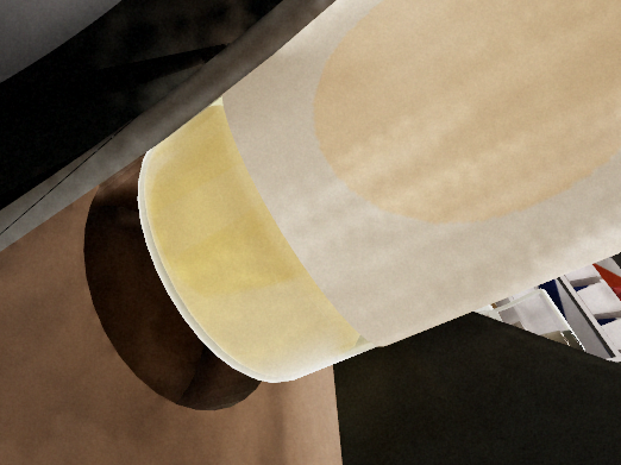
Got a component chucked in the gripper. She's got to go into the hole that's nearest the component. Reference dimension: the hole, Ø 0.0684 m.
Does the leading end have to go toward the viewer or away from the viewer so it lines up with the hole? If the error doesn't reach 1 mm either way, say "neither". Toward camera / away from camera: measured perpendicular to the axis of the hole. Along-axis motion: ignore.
neither

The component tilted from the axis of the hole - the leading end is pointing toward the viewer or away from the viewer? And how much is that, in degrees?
Toward, 9°

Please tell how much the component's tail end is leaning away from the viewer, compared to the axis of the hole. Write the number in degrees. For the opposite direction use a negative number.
9

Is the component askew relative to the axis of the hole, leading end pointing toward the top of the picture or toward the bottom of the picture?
Down

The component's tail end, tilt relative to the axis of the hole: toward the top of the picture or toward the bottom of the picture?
Up
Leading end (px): (224, 250)
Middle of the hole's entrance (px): (203, 262)
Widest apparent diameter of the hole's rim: 266 px
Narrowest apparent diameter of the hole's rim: 179 px
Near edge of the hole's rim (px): (97, 317)
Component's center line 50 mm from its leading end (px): (405, 145)
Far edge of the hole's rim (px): (258, 234)
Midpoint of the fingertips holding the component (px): (306, 183)
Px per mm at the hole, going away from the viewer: 2.4
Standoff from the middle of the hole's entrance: 8.8 mm
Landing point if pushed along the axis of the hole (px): (201, 262)
